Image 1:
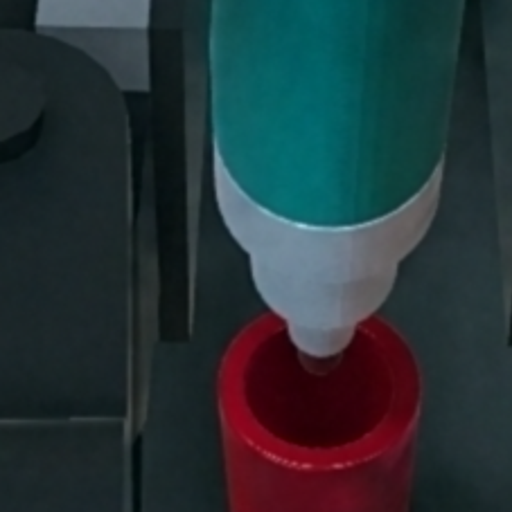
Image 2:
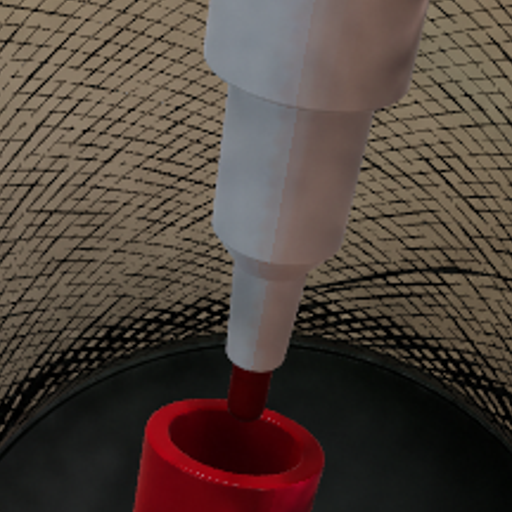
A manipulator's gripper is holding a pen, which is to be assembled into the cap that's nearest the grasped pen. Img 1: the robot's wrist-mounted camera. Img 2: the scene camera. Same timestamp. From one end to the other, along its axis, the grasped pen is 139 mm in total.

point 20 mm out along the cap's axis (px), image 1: [320, 240]
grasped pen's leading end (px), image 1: [319, 359]
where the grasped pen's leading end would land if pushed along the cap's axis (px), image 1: [319, 372]
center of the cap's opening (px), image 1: [319, 382]
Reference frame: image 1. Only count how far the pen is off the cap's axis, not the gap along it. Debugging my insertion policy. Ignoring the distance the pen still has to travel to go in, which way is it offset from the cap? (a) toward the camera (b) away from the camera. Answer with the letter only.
b
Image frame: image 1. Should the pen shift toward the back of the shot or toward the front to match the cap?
Toward the front
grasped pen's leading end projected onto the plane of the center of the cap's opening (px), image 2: [239, 434]
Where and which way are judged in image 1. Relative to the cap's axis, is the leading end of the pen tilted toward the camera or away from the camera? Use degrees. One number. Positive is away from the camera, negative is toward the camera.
+11.9
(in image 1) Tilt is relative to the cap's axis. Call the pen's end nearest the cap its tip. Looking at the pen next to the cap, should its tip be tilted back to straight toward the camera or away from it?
Its tip should be tilted back toward the camera.
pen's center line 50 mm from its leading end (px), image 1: [332, 81]
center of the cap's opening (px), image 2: [236, 439]
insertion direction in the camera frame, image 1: [0.01, 0.61, 0.79]
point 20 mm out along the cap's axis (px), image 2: [280, 236]
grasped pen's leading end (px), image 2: [243, 417]
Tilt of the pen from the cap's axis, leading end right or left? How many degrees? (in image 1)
left, 0.8 deg
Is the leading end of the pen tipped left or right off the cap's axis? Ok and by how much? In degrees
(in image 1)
left, 0.8 deg
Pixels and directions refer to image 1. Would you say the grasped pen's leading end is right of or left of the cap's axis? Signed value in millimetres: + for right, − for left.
0.0
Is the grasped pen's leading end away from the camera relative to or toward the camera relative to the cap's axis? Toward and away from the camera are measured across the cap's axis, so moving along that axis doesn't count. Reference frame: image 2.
away
